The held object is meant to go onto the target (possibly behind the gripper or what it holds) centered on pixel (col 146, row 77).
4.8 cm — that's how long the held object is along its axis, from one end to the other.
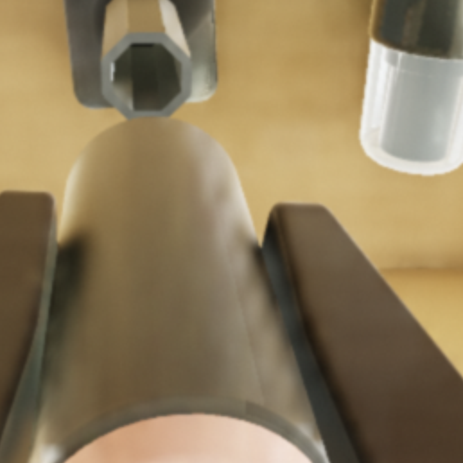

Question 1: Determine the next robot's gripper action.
Shift the held object 3.2 mm toward the viewer. Then slide it straight on.
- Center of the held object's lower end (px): (153, 199)
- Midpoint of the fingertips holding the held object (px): (143, 238)
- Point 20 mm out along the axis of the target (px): (151, 123)
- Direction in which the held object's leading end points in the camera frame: [-0.11, -0.39, 0.91]
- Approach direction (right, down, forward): [-0.11, -0.39, 0.91]
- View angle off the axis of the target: 15°
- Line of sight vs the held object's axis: 23°

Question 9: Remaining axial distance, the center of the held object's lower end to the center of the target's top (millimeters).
Can't tell exactly from nearly end-on: roughly 29 to 41 mm. A look from the side would help.
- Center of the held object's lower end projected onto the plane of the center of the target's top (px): (144, 100)
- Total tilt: 0°
